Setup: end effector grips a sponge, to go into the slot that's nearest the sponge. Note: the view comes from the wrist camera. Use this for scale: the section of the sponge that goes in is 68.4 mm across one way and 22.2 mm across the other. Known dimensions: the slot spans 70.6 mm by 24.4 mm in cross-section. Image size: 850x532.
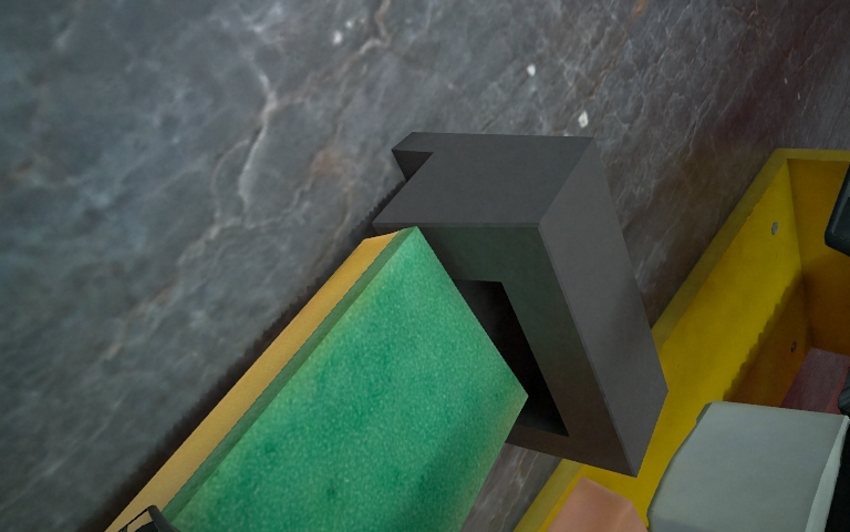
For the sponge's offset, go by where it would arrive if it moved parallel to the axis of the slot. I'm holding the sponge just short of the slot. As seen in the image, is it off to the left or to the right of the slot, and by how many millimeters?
To the left, 21.5 mm

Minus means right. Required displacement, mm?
-21.5 mm

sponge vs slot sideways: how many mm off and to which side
21.5 mm, left

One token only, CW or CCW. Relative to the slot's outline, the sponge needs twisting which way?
CW

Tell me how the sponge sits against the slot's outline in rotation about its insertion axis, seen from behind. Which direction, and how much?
Counterclockwise, 10 degrees

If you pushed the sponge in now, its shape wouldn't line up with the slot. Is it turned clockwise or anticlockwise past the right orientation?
It's turned anticlockwise past it.

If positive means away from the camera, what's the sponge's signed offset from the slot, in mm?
-9.7 mm

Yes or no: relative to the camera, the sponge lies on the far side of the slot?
No

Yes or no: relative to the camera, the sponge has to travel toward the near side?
No

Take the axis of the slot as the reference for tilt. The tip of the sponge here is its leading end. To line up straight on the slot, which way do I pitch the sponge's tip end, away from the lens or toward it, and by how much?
Toward the lens, 2°
